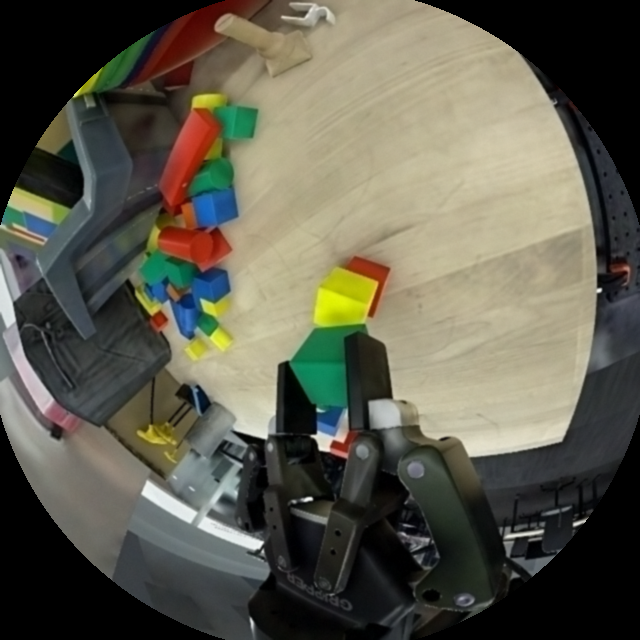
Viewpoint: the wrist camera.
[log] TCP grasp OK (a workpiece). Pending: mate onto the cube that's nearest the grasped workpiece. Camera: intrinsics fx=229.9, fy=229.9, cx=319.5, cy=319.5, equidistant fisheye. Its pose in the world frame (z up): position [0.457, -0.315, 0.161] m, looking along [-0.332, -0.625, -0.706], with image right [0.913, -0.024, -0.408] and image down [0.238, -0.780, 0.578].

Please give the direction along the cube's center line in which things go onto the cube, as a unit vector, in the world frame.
[0.00, 0.00, -1.00]
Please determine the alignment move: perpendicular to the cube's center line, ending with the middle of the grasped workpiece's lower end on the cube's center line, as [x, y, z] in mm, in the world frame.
[-11.9, 6.0, 0.0]
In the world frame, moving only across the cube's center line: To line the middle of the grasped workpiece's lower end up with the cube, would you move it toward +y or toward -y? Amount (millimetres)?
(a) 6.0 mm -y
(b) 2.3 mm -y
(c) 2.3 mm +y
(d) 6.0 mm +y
d
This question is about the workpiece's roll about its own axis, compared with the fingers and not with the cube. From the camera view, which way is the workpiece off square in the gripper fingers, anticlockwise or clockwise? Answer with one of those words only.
clockwise
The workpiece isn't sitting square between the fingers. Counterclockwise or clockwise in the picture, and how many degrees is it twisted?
Clockwise, 19°
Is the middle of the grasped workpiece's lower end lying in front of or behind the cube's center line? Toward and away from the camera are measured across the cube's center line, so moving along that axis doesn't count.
Behind
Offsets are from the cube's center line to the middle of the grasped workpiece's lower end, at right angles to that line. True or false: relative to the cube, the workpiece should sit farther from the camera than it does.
False
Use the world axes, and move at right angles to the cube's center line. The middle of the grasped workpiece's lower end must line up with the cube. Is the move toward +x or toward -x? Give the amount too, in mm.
11.9 mm -x
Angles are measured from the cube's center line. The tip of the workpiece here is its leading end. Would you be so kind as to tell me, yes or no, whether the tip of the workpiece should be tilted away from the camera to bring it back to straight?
No
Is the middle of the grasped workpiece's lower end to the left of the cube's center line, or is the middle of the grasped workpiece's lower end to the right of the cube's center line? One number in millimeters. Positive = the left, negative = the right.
-13.3
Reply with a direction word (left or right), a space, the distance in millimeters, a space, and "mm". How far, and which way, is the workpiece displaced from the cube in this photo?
right 13.3 mm
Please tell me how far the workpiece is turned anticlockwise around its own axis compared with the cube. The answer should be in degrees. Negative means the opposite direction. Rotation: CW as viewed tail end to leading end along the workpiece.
32
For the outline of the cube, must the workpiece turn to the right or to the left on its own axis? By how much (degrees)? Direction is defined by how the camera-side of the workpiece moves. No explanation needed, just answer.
32 degrees right
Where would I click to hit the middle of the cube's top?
(337, 314)
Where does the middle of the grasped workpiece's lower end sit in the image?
(346, 347)
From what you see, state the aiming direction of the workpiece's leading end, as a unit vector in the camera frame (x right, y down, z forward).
[0.39, -0.53, 0.75]
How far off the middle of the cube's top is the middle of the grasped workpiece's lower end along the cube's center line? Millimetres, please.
17.8 mm
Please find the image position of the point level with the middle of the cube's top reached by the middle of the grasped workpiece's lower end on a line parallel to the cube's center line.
(356, 327)
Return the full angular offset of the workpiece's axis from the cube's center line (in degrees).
4
